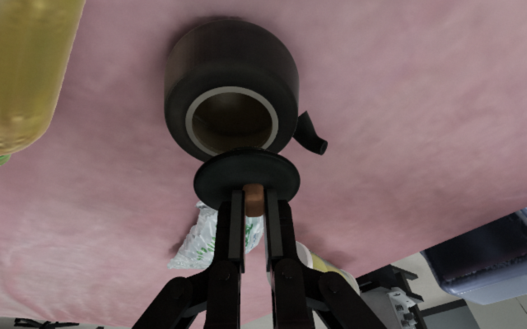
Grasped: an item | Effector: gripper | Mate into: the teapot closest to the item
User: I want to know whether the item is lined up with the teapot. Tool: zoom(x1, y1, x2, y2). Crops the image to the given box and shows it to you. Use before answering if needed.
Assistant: zoom(150, 60, 340, 250)
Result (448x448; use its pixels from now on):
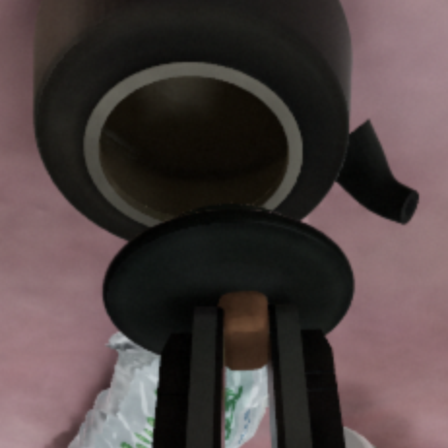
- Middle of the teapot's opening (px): [195, 159]
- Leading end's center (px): [228, 260]
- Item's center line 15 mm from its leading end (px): [230, 309]
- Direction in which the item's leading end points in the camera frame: [-0.07, -0.76, 0.65]
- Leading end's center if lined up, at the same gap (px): [193, 229]
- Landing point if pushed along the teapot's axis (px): [226, 192]
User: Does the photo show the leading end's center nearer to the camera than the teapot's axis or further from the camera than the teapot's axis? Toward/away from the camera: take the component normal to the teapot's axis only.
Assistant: Further
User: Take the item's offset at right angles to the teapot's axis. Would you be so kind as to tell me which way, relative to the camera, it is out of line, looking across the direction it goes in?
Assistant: Away from the camera
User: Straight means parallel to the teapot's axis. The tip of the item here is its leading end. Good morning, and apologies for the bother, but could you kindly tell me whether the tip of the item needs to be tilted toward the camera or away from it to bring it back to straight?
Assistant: Away
